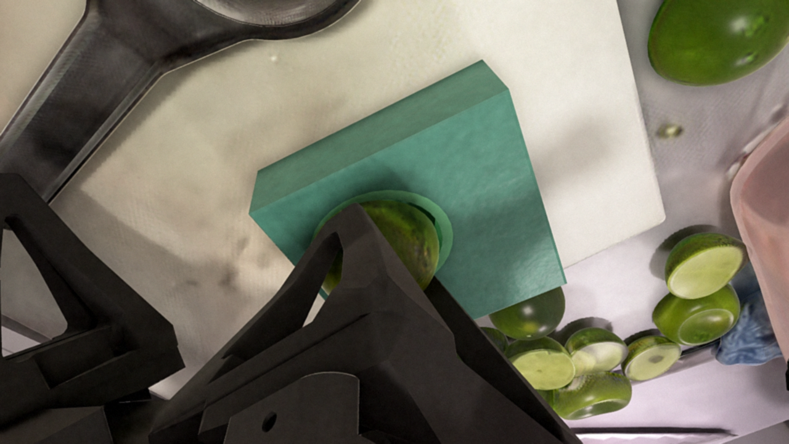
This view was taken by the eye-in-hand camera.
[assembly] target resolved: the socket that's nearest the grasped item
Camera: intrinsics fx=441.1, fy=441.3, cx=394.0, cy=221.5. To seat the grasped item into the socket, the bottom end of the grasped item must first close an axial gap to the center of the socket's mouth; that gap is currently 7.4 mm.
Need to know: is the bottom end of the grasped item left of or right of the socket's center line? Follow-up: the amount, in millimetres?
left, 2.9 mm
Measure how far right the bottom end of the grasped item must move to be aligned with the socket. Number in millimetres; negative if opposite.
2.9
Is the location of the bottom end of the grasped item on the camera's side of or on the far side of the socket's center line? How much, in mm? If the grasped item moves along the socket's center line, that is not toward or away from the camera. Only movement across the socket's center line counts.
camera's side, 6.0 mm
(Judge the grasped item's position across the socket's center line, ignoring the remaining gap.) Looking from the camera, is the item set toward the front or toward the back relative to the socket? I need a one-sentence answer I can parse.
It is set toward the front.
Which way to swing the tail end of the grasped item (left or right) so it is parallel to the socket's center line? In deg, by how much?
0°
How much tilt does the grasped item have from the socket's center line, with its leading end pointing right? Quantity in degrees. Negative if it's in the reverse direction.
0
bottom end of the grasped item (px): [375, 250]
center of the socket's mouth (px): [382, 248]
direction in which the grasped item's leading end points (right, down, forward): [-0.13, -0.59, 0.79]
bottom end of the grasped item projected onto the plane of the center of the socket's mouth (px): [373, 237]
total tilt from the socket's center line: 1°
